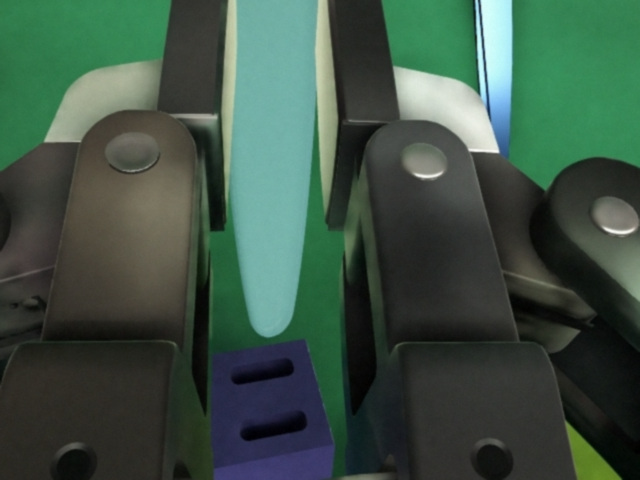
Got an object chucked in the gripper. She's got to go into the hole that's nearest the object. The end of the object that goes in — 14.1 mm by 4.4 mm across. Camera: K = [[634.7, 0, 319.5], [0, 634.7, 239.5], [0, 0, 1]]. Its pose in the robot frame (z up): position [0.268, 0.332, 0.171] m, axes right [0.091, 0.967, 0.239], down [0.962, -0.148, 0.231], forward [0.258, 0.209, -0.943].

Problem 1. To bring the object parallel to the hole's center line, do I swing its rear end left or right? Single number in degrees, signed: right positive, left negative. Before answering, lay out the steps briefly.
Leading end at [271, 334]
50 mm back along its center line: [270, 117]
If it were straight, that would be at [267, 145]
The difference has a component of 4.2 px right
At about 5.96 px/mm, that's 4.2 / 5.96 = 0.7 mm
Its rear end leans asin(0.7 / 50) = 1° that way, so its leading end points left
Answer: -1
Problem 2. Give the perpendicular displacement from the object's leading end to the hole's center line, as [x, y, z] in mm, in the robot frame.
[-0.1, -2.3, -0.2]
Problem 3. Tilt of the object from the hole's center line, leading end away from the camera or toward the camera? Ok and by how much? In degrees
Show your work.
If it were straight, the object would be seen about 37° from end-on
It's seen about 48° from end-on
Its rear end leans 48 - 37 = 11° away from the camera, so its leading end points toward the camera
Answer: toward, 11°
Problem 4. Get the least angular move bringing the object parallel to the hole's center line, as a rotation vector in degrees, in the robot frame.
[1, 11, 2]
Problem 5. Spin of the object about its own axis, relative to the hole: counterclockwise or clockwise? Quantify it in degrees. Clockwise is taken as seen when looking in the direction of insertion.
counterclockwise, 14°
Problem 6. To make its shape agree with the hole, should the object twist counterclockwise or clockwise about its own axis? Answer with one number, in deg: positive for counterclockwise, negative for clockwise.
-14
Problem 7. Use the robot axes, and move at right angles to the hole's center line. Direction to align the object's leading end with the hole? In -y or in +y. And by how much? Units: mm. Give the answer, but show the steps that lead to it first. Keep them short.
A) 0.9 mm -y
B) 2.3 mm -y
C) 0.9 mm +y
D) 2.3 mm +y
Move right ≈ -2.3 mm, along [0.09, 0.99, 0.15]
Move away from the camera ≈ -0.2 mm, along [-0.49, 0.17, -0.85]
y: -2.3 × 0.99 + -0.2 × 0.17 = -2.3 mm
Answer: B
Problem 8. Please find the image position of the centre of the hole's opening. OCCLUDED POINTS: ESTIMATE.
[262, 371]
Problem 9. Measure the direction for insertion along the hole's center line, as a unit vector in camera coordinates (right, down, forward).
[-0.04, 0.72, 0.70]
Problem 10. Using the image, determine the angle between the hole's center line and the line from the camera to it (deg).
34°
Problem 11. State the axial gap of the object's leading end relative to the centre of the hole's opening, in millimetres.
13.5 mm
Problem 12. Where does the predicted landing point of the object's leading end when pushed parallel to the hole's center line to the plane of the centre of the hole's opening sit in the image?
[272, 370]
